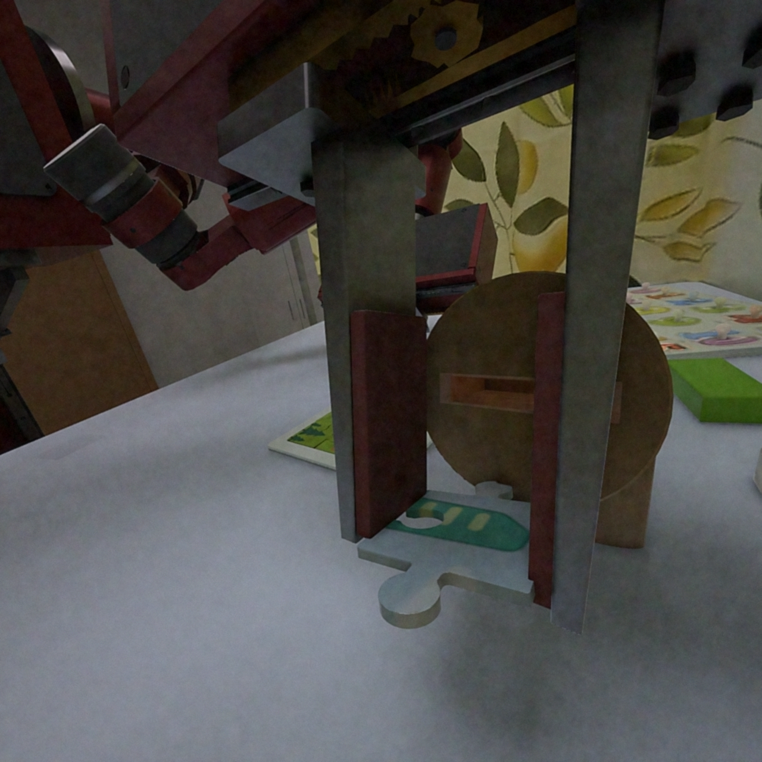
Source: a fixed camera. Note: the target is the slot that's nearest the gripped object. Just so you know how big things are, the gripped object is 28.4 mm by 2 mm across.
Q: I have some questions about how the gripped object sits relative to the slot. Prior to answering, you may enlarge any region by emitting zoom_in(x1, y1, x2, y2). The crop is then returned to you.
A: zoom_in(310, 230, 750, 670)
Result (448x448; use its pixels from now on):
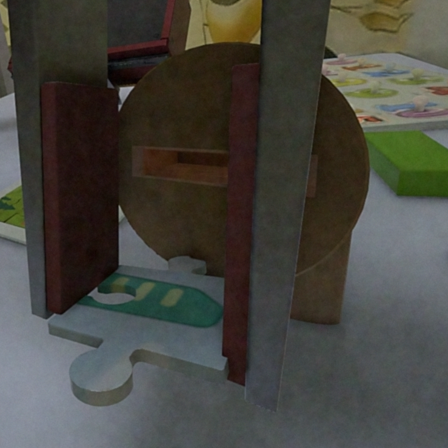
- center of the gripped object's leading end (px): [191, 260]
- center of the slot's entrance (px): [209, 167]
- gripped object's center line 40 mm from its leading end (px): [117, 354]
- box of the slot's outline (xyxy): [143, 148, 297, 192]
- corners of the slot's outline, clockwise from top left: [143, 148], [297, 157], [295, 192], [143, 175]
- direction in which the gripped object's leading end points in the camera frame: [0.56, -0.08, 0.82]
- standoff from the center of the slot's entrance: 0.4 mm
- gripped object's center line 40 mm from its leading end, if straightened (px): [97, 353]
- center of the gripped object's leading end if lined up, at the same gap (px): [208, 167]
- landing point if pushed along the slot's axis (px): [192, 259]

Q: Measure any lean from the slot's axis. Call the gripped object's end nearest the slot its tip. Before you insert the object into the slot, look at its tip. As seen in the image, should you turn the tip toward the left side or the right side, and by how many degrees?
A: The right side, 5 degrees

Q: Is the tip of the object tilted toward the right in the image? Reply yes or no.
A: no

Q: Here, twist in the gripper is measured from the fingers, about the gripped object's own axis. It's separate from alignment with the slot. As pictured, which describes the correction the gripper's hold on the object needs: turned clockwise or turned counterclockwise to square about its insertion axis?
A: It needs to be turned clockwise.

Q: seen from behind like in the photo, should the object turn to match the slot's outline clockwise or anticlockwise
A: clockwise

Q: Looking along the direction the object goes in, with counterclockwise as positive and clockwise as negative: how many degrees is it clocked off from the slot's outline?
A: 7°

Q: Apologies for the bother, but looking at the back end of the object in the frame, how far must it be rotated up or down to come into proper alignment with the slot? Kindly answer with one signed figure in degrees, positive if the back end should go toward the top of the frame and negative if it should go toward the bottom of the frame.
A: -2°

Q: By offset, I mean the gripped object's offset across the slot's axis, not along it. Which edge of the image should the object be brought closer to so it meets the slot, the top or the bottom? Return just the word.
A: top
